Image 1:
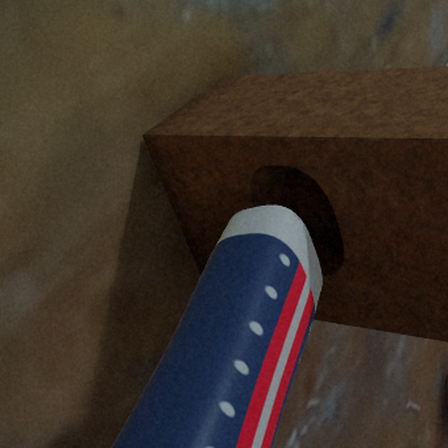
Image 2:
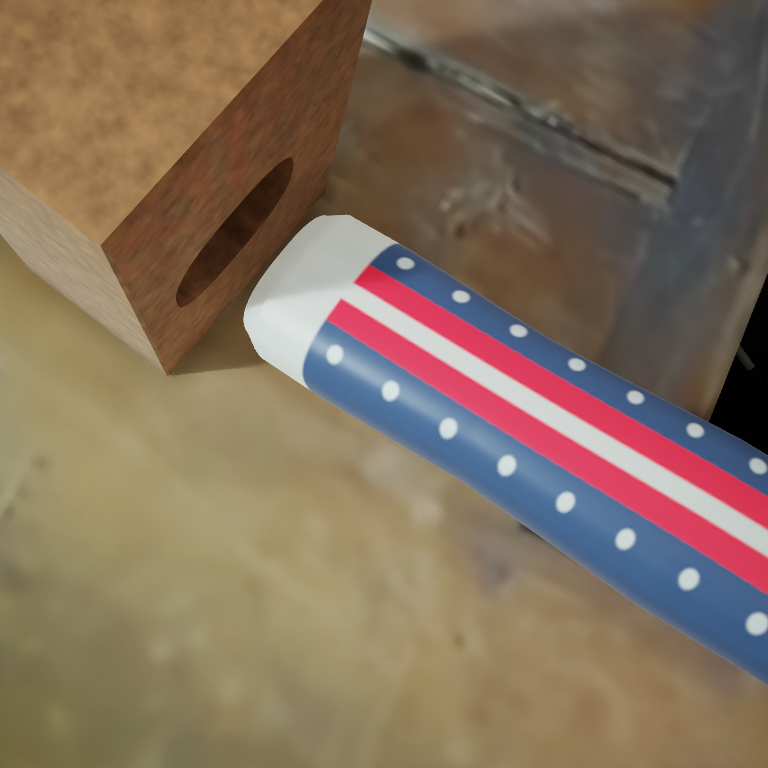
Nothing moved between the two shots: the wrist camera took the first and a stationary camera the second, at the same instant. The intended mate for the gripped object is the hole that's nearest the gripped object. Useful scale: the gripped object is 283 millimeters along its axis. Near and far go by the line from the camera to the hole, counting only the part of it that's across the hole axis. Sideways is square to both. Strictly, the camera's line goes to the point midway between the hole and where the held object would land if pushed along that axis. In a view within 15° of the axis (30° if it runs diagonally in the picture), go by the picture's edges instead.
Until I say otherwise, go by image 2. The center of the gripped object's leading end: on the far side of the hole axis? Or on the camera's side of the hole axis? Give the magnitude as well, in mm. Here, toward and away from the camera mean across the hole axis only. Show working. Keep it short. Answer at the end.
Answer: Image 2: leading end at (286, 274), hole at (236, 233)
Image 1: leading end at (280, 246), hole at (296, 222)
Let g be the gap along the axis, d the offset away from image 2's camera, and s the offset downward in image 2
s ≈ 0.2 mm
In image 2 it looks 11.7 mm out along the axis: 0.98 g + 0.21 d = 11.7
In image 1 it looks 7.4 mm out along the axis: 0.76 g + 0.59 d - 0.27 s = 7.4
Solving: g = 12.8 mm, d = -3.8 mm
Answer: camera's side, 3.8 mm
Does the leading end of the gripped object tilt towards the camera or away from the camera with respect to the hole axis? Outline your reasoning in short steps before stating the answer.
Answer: If it were straight, the gripped object would be seen about 82° from end-on
It's seen about 63° from end-on
Its tail end leans 82 - 63 = 19° towards the camera, so its leading end points away from the camera
Answer: away
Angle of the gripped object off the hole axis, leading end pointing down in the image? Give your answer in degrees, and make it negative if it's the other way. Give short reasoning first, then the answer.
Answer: Leading end at (286, 274)
50 mm back along its center line: (511, 416)
If it were straight, that would be at (495, 438)
The difference has a component of 25.7 px up in the image
At about 5.59 px/mm, that's 25.7 / 5.59 = 4.6 mm
Its tail end leans asin(4.6 / 50) = 5° that way, so its leading end points down in the image
Answer: 5
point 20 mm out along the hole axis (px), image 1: (254, 265)
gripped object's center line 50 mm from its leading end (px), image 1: (222, 387)
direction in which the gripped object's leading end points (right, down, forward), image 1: [0.17, -0.53, 0.83]
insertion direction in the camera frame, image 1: [0.49, -0.54, 0.69]
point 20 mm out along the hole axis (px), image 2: (318, 298)
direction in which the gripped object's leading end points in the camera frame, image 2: [-0.80, -0.52, 0.31]
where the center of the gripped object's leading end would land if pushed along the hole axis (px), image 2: (232, 232)
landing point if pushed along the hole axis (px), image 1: (306, 219)
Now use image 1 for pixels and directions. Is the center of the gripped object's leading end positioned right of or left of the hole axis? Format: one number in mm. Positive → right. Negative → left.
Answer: 1.3
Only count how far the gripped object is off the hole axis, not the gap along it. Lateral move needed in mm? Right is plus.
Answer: -1.3 mm
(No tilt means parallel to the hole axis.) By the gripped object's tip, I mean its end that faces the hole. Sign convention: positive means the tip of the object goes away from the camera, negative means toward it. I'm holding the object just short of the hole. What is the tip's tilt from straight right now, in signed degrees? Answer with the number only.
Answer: 16
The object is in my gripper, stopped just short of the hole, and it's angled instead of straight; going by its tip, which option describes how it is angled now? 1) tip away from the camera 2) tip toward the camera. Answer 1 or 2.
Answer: 1
